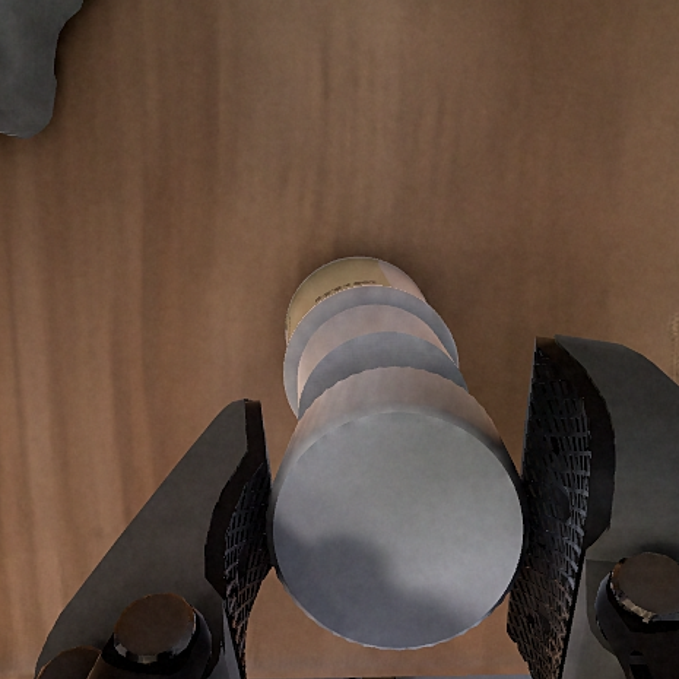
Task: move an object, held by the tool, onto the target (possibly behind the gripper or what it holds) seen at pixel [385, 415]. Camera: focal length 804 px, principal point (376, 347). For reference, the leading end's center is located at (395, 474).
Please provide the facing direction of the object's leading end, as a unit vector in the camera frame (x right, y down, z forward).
[0.01, -0.18, 0.98]
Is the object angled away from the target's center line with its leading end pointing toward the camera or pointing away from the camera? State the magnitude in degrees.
away, 7°
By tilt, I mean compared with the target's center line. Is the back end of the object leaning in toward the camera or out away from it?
toward
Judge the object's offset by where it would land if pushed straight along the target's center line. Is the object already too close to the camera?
No
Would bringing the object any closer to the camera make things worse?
No
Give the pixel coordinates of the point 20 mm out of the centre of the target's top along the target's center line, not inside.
(398, 459)
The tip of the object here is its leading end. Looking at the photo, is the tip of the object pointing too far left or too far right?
It's pointing too far right.
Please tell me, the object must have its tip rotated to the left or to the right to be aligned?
To the left.
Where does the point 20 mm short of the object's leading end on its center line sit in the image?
(397, 521)
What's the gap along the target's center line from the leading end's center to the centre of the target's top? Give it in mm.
17.0 mm
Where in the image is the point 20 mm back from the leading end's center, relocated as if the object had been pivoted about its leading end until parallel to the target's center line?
(412, 533)
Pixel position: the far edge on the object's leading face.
(424, 573)
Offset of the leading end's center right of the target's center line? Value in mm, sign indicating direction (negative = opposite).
-1.2
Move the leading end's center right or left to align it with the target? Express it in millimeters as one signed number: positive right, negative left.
1.2
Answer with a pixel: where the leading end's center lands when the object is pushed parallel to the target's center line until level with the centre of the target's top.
(384, 435)
